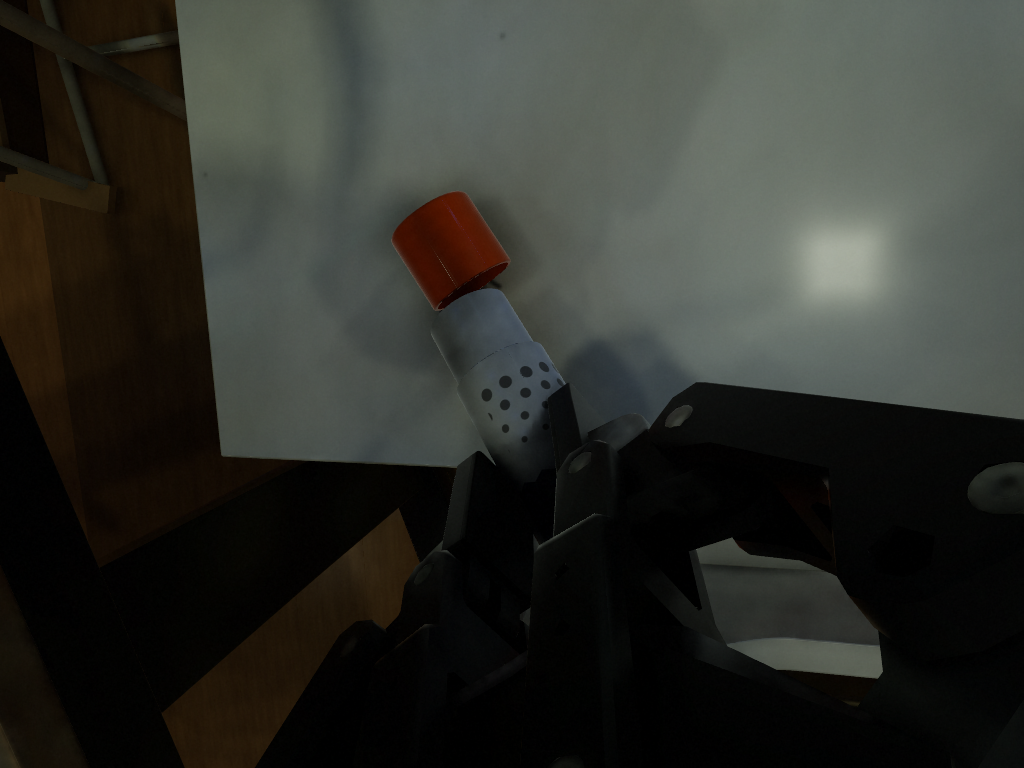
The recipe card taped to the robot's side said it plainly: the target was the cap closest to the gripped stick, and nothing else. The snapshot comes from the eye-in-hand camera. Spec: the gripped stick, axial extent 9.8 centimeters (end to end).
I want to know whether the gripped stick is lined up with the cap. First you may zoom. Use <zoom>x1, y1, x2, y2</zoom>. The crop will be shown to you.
<zoom>320, 250, 630, 560</zoom>
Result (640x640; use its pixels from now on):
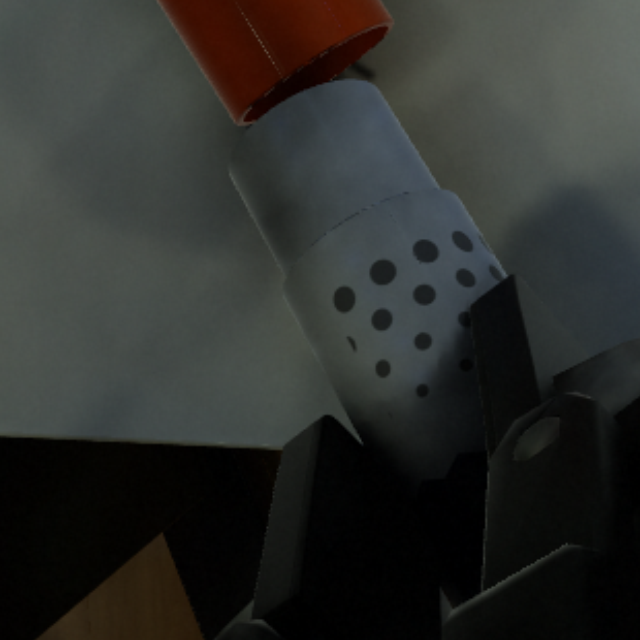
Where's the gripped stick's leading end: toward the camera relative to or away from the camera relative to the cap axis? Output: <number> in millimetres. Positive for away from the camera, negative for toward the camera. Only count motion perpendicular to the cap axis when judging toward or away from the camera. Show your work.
Leading end at (306, 136), cap at (315, 74)
Gap along the axis ≈ 7.7 mm
Pushed straight in, it lands at (275, 89)
Its miss has a component of 9.9 px toward the camera
Scale that way ≈ 1.03 px/mm
Offset = 9.9 / 1.03 = 9.6 mm
Answer: -9.6
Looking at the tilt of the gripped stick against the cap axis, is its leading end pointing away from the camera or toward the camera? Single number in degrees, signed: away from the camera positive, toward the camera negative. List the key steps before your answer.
If it were straight, the gripped stick would be seen about 84° from end-on
It's seen about 63° from end-on
Its back end leans 84 - 63 = 21° toward the camera, so its leading end points away from the camera
Answer: 21
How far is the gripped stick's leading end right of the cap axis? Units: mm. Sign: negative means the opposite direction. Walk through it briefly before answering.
Leading end at (306, 136), cap at (315, 74)
Gap along the axis ≈ 7.7 mm
Pushed straight in, it lands at (275, 89)
Its miss has a component of 41.3 px left
Scale that way ≈ 7.14 px/mm
Offset = 41.3 / 7.14 = 5.8 mm
Answer: -5.8
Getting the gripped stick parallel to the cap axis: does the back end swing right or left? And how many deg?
2 degrees right
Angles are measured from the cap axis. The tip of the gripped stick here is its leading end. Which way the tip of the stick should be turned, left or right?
It should be turned to the left.
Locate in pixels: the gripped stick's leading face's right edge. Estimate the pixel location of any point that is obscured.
(380, 92)
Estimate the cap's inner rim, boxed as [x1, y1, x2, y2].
[243, 25, 388, 122]
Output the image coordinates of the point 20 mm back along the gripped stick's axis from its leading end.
(375, 254)
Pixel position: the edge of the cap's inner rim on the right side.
(388, 27)
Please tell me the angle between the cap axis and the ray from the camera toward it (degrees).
82
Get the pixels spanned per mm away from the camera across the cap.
1.0
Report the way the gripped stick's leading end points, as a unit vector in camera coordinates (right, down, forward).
[-0.47, -0.81, 0.34]
